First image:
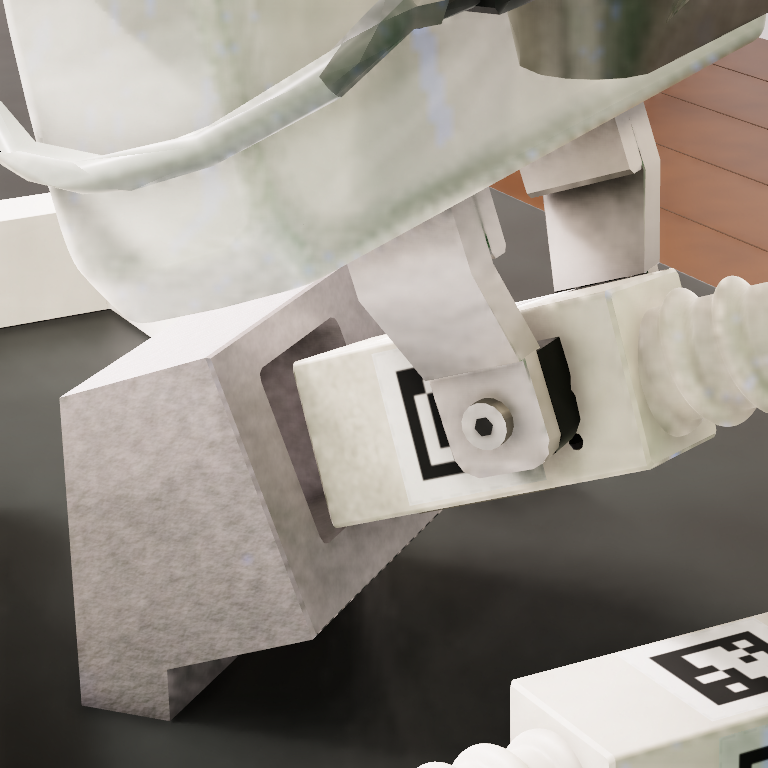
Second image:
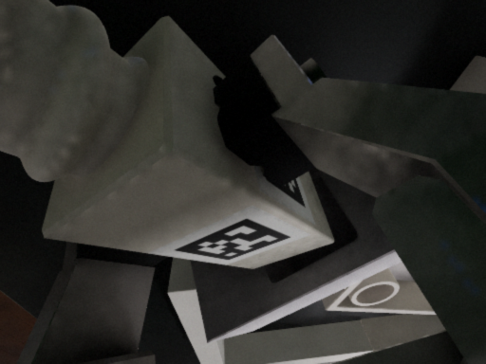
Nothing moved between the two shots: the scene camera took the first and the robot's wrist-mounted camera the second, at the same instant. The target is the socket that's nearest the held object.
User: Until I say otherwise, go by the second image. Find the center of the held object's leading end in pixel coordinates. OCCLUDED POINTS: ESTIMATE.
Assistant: (279, 214)

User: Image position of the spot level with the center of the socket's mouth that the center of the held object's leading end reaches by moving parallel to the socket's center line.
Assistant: (283, 216)

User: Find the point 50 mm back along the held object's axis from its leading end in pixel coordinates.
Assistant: (165, 153)

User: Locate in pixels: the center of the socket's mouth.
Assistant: (290, 218)

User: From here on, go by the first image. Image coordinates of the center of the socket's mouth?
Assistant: (329, 427)

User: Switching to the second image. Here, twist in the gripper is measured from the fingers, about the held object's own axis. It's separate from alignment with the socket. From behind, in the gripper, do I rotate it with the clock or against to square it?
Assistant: against

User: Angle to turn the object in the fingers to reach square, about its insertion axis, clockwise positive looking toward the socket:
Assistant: -8°

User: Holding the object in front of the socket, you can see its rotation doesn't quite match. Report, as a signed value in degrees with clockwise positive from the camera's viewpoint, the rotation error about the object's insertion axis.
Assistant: +10 degrees

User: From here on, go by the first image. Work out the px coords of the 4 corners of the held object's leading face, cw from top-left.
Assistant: (288, 363), (372, 337), (412, 494), (331, 529)

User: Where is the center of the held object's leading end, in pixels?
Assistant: (352, 430)

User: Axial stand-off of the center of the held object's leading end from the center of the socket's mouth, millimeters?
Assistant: 3.1 mm

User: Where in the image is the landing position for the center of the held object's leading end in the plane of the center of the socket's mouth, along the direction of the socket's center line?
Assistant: (337, 434)

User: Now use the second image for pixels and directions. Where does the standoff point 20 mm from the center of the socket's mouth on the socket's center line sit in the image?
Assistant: (259, 205)

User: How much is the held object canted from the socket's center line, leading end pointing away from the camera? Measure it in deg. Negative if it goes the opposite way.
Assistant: +1

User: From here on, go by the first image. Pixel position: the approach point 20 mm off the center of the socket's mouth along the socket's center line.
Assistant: (426, 403)

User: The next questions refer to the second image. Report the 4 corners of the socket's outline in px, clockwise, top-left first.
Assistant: (241, 205), (307, 156), (360, 237), (271, 285)

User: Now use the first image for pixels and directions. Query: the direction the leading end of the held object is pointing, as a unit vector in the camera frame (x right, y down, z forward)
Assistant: [-0.84, 0.19, 0.51]

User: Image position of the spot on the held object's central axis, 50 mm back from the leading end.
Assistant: (599, 379)

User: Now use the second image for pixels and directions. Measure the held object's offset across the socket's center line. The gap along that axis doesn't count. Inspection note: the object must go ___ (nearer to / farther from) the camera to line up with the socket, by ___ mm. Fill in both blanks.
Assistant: Nearer to, 2.7 mm

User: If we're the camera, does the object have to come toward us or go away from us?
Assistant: toward us

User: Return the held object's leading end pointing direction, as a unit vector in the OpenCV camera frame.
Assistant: [0.57, 0.34, 0.75]
